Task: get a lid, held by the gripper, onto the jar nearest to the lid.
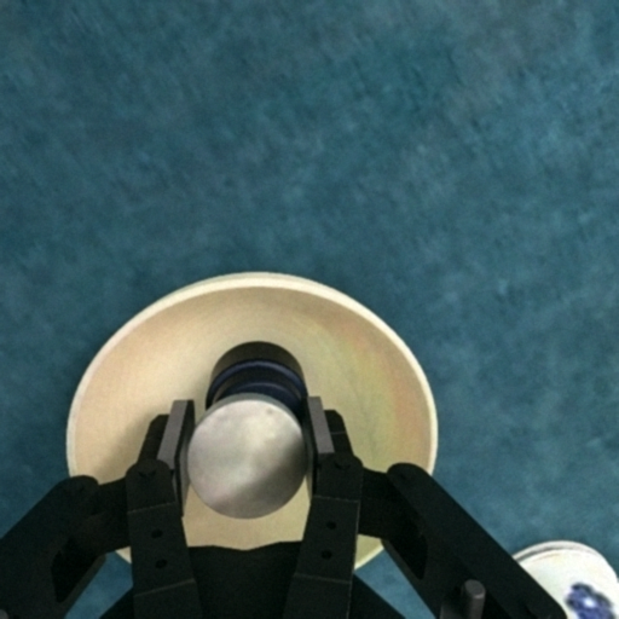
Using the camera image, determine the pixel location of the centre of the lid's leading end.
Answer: [248, 448]

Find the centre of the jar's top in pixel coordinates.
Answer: [257, 423]

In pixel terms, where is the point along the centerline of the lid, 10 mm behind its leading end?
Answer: [247, 458]

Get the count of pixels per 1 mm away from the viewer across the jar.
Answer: 2.4

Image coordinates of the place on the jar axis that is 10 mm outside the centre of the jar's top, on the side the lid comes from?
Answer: [258, 438]

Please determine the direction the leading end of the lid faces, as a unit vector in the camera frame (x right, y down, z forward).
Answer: [-0.10, -0.05, 0.99]

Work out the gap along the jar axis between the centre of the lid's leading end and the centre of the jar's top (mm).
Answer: 7.5 mm

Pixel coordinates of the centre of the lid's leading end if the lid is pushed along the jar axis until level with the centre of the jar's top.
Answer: [248, 437]

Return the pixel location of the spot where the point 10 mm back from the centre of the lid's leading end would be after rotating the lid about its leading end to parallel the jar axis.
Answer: [247, 465]

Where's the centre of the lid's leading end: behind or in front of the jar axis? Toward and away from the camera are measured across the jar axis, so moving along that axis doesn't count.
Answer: behind

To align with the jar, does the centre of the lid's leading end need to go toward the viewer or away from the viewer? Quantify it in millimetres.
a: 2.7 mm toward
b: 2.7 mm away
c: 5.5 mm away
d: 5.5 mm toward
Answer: d

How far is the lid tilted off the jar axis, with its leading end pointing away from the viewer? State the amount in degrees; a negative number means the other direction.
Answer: +15.6

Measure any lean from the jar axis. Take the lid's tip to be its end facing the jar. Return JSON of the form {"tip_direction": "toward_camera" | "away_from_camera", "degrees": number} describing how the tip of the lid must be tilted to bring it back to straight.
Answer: {"tip_direction": "toward_camera", "degrees": 15.6}

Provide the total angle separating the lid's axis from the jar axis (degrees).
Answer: 15.6°
